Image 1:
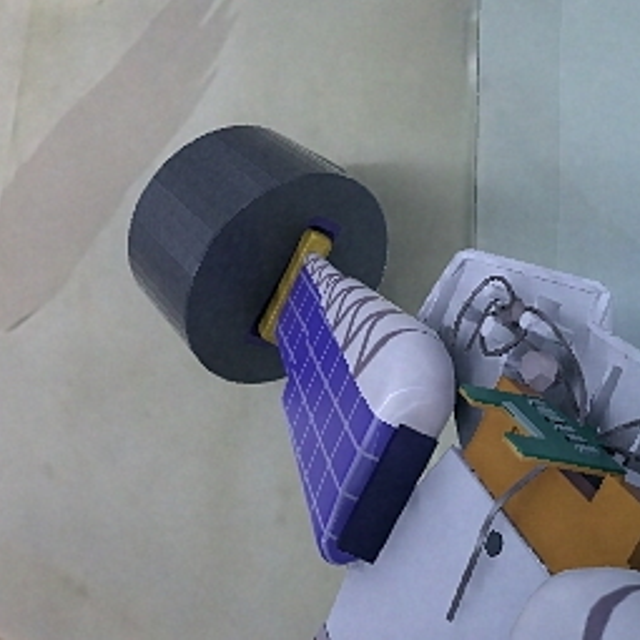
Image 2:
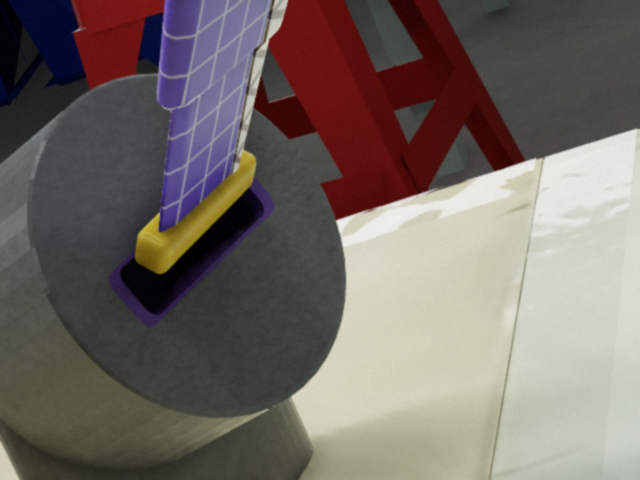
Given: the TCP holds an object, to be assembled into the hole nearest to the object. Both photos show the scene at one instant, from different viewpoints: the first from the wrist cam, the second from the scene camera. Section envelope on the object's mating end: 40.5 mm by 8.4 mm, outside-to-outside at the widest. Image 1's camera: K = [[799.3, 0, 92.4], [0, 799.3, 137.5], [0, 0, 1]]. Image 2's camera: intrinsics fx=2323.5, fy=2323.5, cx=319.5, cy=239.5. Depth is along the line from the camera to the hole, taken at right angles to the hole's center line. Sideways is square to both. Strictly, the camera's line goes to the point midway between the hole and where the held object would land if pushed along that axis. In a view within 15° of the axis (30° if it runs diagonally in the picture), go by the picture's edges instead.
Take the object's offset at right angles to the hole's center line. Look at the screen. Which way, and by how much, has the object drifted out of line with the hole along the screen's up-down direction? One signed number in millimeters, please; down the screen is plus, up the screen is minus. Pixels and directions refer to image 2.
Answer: -3.4 mm
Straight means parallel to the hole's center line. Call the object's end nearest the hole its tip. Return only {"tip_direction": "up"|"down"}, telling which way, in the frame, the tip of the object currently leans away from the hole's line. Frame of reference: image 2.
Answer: {"tip_direction": "down"}
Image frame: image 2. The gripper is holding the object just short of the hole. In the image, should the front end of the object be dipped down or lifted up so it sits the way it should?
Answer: up
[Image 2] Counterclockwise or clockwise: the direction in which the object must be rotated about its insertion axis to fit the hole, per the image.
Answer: clockwise
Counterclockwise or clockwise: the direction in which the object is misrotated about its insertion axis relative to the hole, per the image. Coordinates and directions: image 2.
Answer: counterclockwise
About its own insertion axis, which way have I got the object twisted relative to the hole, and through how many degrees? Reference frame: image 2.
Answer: Counterclockwise, through 2 degrees.
